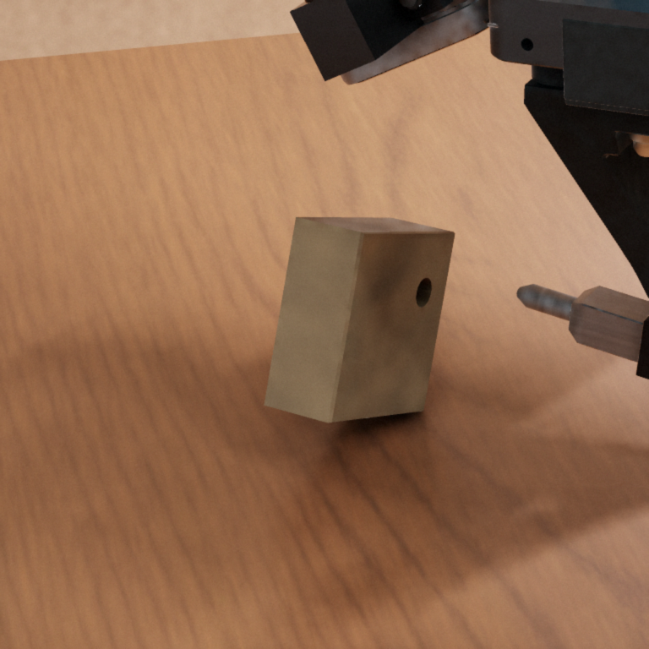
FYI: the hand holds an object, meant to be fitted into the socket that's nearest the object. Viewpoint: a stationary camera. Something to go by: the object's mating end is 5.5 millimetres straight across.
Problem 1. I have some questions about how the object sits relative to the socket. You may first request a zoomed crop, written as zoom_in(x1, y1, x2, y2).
zoom_in(329, 130, 649, 450)
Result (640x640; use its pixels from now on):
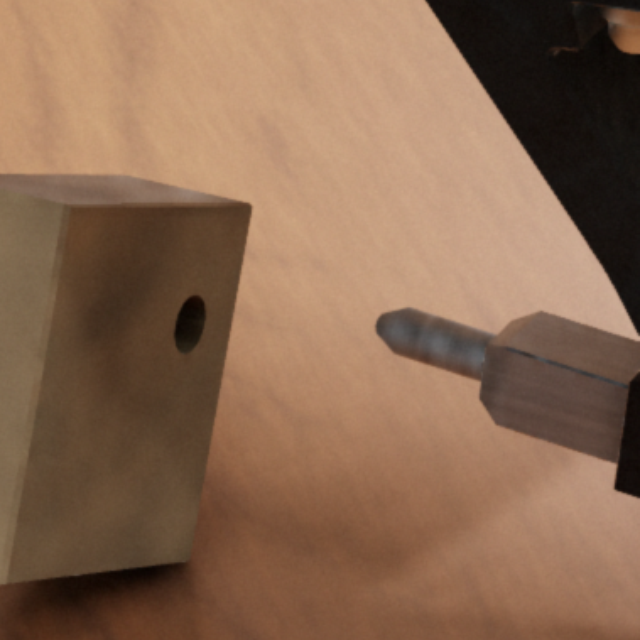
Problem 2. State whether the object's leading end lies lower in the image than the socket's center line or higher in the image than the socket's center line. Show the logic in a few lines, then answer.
Leading end at (378, 322), socket at (190, 324)
Gap along the axis ≈ 22.1 mm
Pushed straight in, it lands at (206, 282)
Its miss has a component of 45.0 px up in the image
Scale that way ≈ 8.88 px/mm
Offset = 45.0 / 8.88 = 5.1 mm
=> Higher
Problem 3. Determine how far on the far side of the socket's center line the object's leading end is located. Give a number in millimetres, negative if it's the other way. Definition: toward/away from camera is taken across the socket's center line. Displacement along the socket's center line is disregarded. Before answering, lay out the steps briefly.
Leading end at (378, 322), socket at (190, 324)
Gap along the axis ≈ 22.1 mm
Pushed straight in, it lands at (206, 282)
Its miss has a component of 5.9 px away from the camera
Scale that way ≈ 4.15 px/mm
Offset = 5.9 / 4.15 = 1.4 mm
=> 1.4
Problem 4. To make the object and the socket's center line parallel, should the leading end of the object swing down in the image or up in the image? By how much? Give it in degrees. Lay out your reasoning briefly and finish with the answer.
Leading end at (378, 322)
20 mm back along its center line: (543, 375)
If it were straight, that would be at (539, 361)
The difference has a component of 13.3 px down in the image
At about 9.18 px/mm, that's 13.3 / 9.18 = 1.4 mm
Its back end leans asin(1.4 / 20) = 4° that way, so its leading end points up in the image
=> 4° down
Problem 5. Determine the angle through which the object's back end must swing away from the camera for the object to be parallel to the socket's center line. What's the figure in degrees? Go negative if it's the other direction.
-7
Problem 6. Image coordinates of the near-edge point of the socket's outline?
(176, 321)
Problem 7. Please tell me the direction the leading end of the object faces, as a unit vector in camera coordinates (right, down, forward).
[-0.88, -0.29, 0.38]
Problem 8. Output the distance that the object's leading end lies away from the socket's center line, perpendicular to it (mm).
5.3
